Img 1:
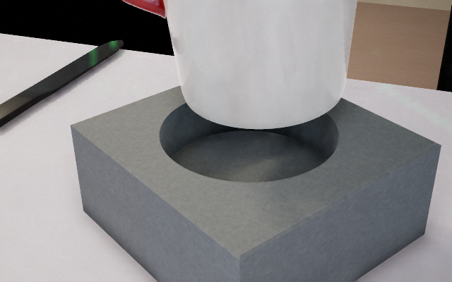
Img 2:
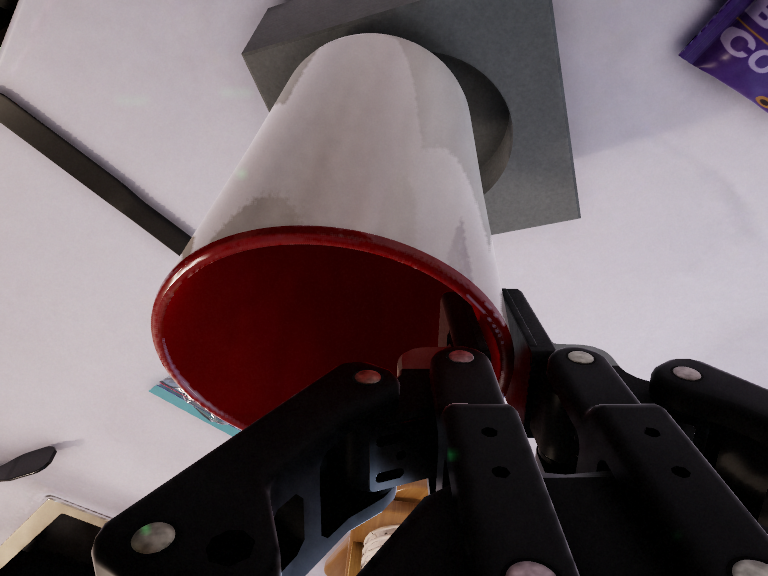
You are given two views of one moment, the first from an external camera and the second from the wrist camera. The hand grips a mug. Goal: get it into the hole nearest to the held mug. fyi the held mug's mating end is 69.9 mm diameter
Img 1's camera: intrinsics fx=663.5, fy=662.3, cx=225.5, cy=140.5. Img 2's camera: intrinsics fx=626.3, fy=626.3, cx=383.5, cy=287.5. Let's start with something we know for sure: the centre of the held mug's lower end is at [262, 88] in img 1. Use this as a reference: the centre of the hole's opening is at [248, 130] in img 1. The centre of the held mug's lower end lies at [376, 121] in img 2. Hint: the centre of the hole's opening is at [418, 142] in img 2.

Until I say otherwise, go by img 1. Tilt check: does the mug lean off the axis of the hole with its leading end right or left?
right
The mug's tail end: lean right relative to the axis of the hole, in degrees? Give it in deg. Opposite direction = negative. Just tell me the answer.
-3
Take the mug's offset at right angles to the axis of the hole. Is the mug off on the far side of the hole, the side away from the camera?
Yes
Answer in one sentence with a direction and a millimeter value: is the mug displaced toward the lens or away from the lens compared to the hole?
It is displaced 19 mm away from the lens.
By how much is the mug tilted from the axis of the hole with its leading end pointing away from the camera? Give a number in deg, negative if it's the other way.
1
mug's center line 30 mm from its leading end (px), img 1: [260, 20]
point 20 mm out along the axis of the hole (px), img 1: [249, 85]
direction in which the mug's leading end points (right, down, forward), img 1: [0.06, 0.84, 0.53]
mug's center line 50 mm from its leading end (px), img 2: [359, 211]
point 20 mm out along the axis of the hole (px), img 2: [416, 171]
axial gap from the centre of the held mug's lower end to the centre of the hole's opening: 9 mm
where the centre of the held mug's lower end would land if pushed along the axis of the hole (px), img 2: [378, 109]
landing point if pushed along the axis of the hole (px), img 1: [262, 107]
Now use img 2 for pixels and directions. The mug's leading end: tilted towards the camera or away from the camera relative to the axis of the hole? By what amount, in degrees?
towards, 3°
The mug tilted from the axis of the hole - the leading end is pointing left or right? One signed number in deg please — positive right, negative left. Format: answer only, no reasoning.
0
